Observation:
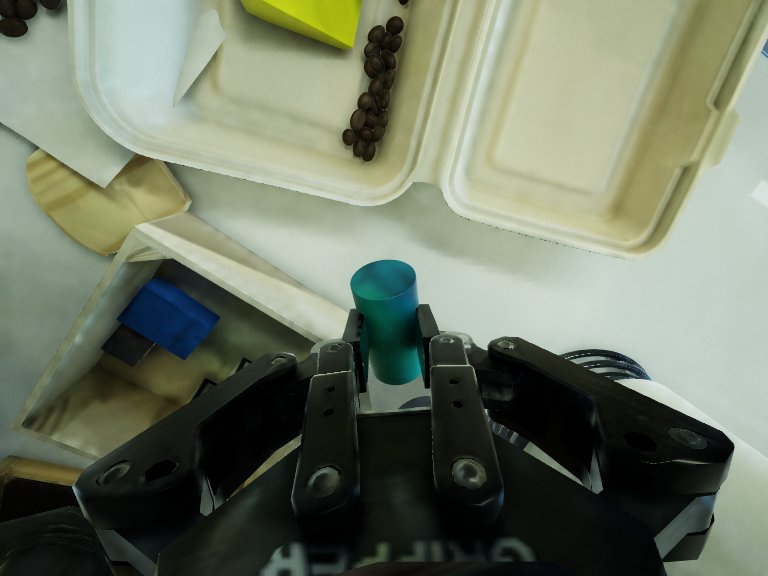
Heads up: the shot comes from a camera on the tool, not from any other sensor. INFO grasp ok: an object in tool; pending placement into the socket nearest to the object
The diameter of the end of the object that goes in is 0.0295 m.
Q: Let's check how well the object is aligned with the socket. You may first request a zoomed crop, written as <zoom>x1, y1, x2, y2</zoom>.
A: <zoom>230, 200, 530, 500</zoom>
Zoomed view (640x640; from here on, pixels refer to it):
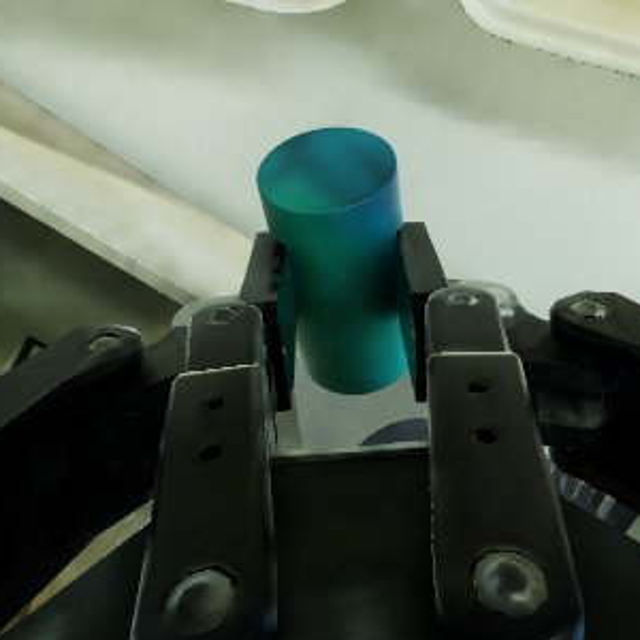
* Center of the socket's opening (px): (399, 467)
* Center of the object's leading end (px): (357, 347)
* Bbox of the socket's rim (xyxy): [339, 418, 461, 524]
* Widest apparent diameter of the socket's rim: 132 px
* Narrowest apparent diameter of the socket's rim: 94 px
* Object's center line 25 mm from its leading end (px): (345, 279)
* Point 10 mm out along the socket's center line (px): (384, 441)
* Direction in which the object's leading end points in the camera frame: [0.14, 0.78, 0.62]
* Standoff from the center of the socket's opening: 37 mm
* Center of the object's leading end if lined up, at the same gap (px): (344, 365)

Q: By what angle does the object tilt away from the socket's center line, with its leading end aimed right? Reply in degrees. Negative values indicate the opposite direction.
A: -10.8

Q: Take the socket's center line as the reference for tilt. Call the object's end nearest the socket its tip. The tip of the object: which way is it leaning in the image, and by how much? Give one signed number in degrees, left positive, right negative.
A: 10.8°

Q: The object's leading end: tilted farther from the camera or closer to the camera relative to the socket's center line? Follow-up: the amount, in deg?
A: 19.6° farther

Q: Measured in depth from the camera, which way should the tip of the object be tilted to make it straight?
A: Toward the camera

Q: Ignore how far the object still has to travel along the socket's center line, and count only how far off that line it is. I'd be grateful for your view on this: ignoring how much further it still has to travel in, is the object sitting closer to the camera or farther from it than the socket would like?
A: farther

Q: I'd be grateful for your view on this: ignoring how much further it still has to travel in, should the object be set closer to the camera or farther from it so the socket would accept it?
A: closer

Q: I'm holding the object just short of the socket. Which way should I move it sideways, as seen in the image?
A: Left.

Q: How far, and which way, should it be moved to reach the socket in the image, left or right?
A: 5 mm left
